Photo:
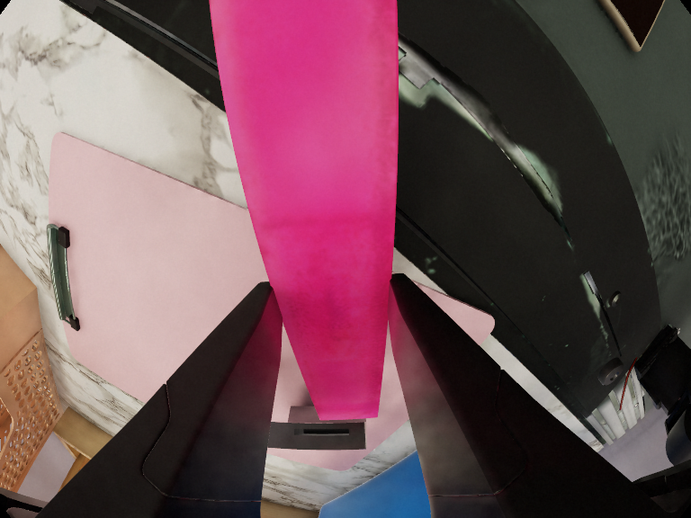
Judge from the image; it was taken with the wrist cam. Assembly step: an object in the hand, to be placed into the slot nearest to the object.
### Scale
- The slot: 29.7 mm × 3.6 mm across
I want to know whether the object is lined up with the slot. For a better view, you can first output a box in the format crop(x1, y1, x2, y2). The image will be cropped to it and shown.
crop(180, 228, 470, 518)
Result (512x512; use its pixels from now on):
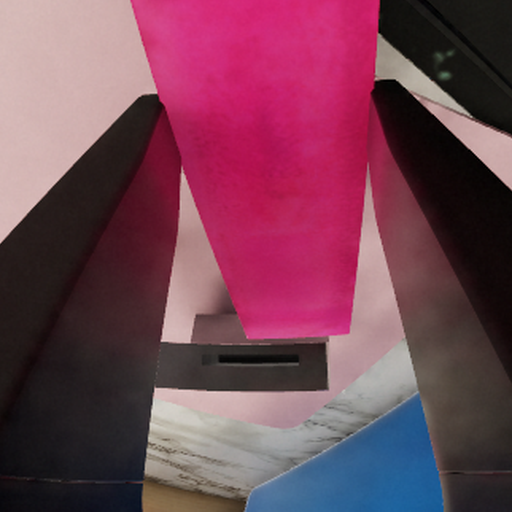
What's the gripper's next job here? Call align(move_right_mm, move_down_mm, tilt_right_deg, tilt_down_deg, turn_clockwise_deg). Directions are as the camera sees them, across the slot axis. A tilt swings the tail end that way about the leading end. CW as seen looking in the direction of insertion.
align(-15.7, 8.3, -2, 18, 1)
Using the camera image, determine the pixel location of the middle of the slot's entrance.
(249, 360)
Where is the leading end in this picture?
(298, 334)
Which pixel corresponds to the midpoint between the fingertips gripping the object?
(282, 101)
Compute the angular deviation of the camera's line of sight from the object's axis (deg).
19
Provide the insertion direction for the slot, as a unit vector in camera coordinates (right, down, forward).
[0.09, 0.53, 0.85]
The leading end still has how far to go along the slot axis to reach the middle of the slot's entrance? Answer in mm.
Unclear from nearly end-on: about 2 to 20 mm. A look from the side would help.
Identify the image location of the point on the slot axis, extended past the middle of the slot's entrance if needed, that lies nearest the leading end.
(241, 362)
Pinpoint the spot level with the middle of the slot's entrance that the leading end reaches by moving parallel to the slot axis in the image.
(301, 335)
